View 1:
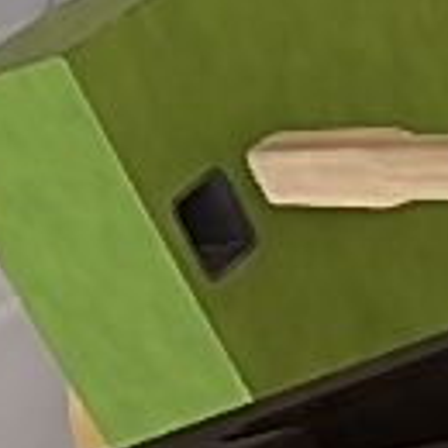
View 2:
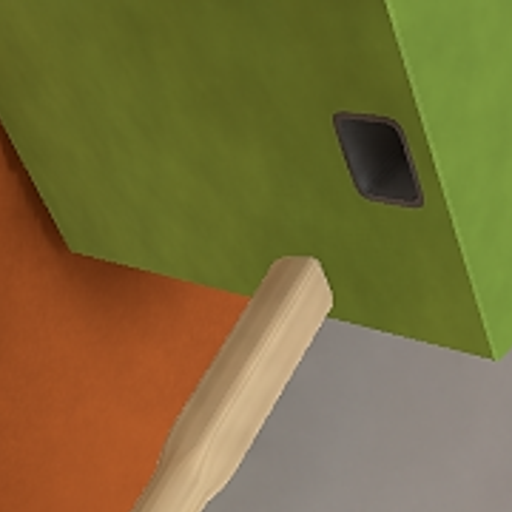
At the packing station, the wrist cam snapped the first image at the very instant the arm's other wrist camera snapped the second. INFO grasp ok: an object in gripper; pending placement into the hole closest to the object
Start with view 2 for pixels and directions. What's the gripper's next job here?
Swing the object's back end 11 deg up in the image and 11 deg farther from the camera, pivoting on its leading end. Shift the object 3.7 mm up in the image and 4.2 mm closer to the camera. Then slide it straight in.
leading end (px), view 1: [272, 168]
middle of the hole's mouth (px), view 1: [215, 224]
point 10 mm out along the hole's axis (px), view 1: [268, 216]
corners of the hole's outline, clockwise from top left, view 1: [172, 207], [218, 170], [256, 240], [212, 279]
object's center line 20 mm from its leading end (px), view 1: [357, 167]
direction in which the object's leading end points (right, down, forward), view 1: [-0.59, -0.02, 0.81]
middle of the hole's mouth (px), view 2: [378, 160]
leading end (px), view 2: [307, 276]
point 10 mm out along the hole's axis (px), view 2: [319, 217]
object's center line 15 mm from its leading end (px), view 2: [249, 373]
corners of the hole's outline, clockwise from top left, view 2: [335, 117], [396, 123], [421, 203], [361, 194]
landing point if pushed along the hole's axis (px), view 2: [385, 200]
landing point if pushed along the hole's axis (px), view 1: [199, 181]

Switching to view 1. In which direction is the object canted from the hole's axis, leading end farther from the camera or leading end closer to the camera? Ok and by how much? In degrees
15 deg farther

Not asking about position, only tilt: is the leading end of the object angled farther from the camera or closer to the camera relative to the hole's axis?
farther

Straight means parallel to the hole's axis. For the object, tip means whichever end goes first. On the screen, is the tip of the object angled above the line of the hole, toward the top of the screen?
Yes

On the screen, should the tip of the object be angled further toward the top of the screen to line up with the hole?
No
